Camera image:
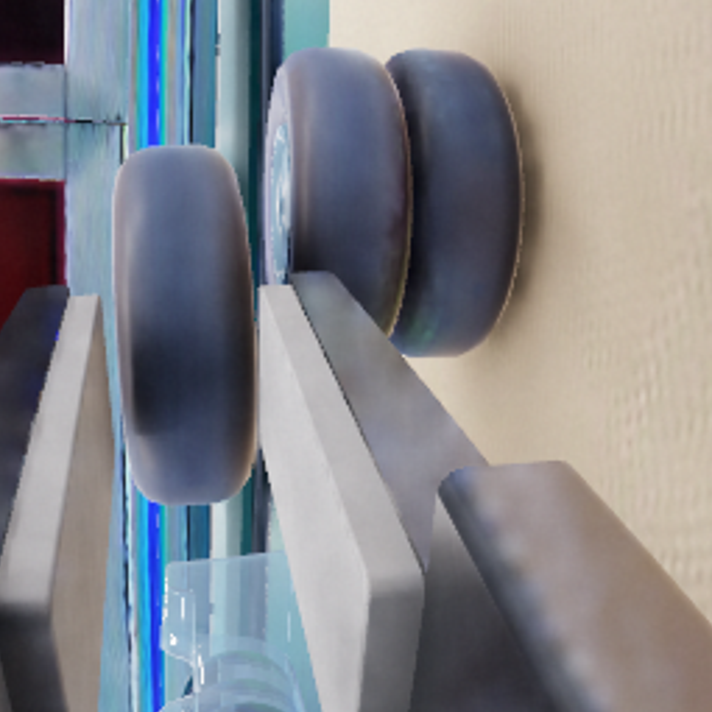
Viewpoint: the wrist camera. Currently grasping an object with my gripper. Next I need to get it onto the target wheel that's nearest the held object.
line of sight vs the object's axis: 85 deg
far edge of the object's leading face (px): (229, 312)
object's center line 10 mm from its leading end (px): (160, 326)
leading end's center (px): (242, 322)
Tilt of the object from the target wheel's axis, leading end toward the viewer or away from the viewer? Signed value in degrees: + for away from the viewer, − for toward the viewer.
1
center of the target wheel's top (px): (275, 203)
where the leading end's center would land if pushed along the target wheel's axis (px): (286, 322)
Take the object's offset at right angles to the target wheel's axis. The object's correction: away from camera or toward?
Away from the camera.
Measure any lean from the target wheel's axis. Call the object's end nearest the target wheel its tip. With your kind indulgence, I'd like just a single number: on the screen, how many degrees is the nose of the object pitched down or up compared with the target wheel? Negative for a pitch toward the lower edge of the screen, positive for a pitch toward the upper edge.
+3°
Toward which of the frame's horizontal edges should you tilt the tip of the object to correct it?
Toward the bottom edge
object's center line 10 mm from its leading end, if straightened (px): (160, 322)
